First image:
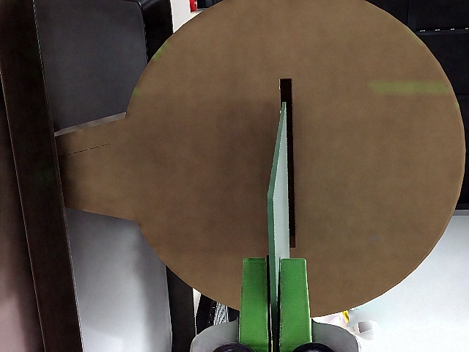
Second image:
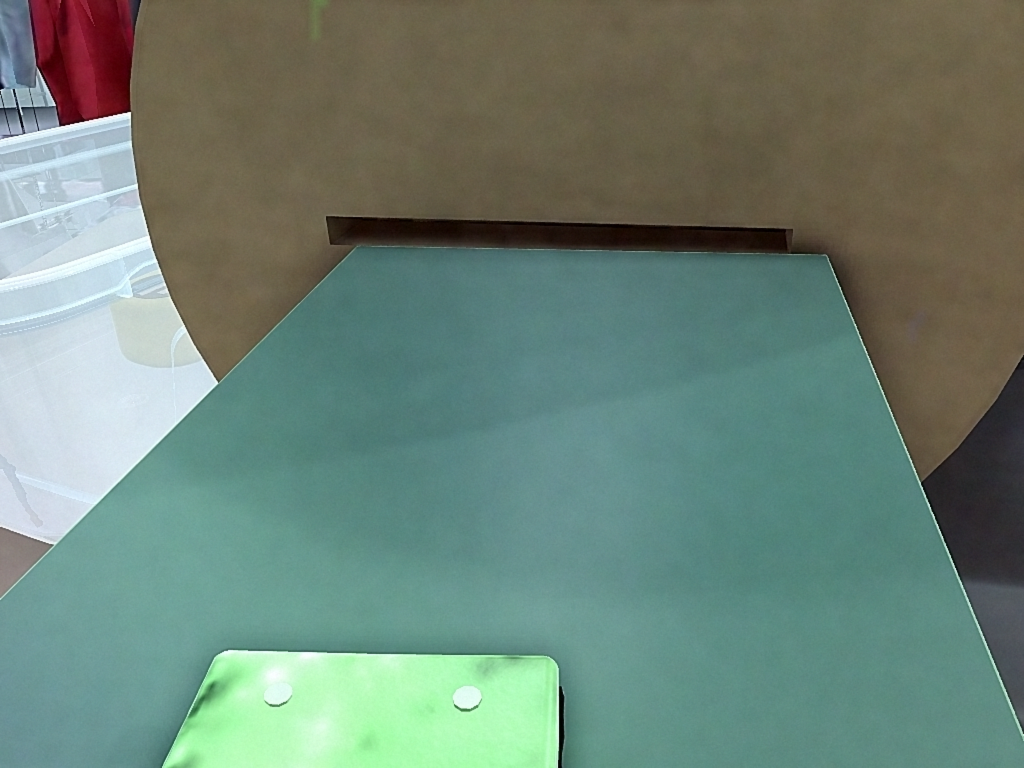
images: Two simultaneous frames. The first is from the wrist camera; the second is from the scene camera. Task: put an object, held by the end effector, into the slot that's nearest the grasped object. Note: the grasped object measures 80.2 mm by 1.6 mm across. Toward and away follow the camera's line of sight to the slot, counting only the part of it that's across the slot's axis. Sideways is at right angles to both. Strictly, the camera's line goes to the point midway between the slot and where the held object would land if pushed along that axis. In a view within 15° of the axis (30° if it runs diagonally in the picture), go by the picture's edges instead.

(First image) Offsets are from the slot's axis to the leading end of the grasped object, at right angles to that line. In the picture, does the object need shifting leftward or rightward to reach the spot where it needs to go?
It needs shifting rightward.
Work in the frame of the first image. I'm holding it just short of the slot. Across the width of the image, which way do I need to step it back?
To the right.
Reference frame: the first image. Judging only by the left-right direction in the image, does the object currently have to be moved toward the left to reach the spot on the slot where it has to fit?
No
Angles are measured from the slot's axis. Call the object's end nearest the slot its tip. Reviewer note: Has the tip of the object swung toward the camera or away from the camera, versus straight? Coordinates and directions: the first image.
The tip has swung 3° toward the camera.
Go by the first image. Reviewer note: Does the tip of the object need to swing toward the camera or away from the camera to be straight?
The tip needs to swing 3° away from the camera.
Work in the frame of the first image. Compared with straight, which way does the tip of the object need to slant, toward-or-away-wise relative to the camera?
Away from the camera
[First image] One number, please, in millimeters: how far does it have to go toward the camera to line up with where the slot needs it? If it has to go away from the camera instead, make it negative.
+7 mm
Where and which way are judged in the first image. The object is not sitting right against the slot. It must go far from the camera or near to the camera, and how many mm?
Near to the camera, by 7 mm.
